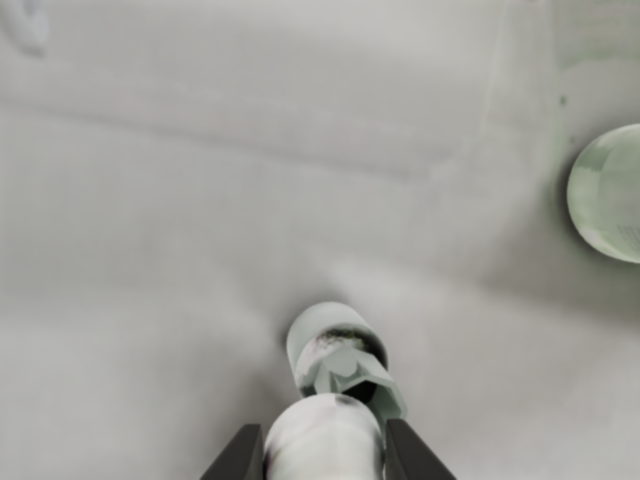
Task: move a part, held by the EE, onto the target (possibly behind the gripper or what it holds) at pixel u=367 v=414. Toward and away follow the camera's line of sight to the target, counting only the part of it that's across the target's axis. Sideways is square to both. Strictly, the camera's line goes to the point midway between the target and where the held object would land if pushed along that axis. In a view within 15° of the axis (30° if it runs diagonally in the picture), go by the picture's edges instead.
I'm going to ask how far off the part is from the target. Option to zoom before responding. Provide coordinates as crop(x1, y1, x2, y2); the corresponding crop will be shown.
crop(180, 150, 510, 480)
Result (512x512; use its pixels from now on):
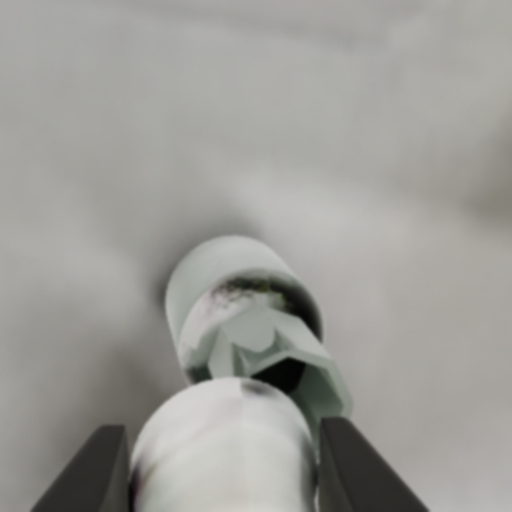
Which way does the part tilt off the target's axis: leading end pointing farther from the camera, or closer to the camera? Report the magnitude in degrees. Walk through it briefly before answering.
Leading end at [221, 458]
10 mm back along its center line: [223, 501]
If it were straight, that would be at [231, 493]
The difference has a component of 4.1 px farther from the camera
At about 8.75 px/mm, that's 4.1 / 8.75 = 0.5 mm
Its tail end leans asin(0.5 / 10) = 3° that way, so its leading end points closer to the camera
Final answer: 3 degrees closer
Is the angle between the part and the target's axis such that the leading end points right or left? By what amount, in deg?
7 degrees right
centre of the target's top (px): [290, 409]
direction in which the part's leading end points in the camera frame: [-0.02, -0.16, 0.99]
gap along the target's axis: 14.1 mm
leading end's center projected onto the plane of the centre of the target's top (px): [208, 417]
